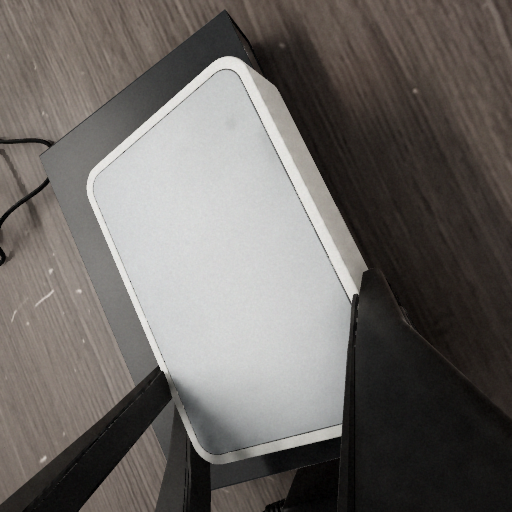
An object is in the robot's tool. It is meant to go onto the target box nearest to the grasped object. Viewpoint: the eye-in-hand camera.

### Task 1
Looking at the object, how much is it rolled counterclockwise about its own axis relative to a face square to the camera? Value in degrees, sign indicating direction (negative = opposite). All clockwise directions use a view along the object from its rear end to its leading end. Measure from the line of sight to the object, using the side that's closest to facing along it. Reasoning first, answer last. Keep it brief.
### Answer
Across its leading end, its midline runs from (190, 134) to (318, 409)
Square to the camera, that would run from (212, 120) to (292, 413)
So it's rolled about 11° counterclockwise
Answer: 11
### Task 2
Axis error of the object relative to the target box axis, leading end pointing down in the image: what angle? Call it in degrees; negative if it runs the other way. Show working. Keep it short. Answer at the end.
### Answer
Leading end at (251, 265)
20 mm back along its center line: (220, 274)
If it were straight, that would be at (227, 272)
The difference has a component of 0.2 px down in the image
At about 3.48 px/mm, that's 0.2 / 3.48 = 0.1 mm
Its rear end leans asin(0.1 / 20) = 0° that way
Answer: 0
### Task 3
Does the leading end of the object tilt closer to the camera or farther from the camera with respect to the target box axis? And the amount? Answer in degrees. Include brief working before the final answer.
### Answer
If it were straight, the object would be seen about 21° from end-on
It's seen about 28° from end-on
Its rear end leans 28 - 21 = 7° farther from the camera, so its leading end points closer to the camera
Answer: Closer, 7°
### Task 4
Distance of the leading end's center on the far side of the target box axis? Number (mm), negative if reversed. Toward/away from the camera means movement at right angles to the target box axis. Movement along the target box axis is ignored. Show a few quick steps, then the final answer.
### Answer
Leading end at (251, 265), target box at (201, 271)
Gap along the axis ≈ 6.8 mm
Pushed straight on, it lands at (258, 263)
Its miss has a component of 57.1 px closer to the camera
Scale that way ≈ 2.5 px/mm
Offset = 57.1 / 2.5 = 22.8 mm
Answer: -22.8
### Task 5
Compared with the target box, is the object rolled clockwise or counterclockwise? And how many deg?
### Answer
Counterclockwise, 1°
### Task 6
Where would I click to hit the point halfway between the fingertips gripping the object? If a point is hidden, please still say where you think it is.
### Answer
(273, 330)
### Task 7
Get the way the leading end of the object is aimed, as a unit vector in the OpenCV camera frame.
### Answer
[0.44, -0.10, 0.89]
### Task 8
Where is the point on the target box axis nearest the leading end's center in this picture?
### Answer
(192, 273)
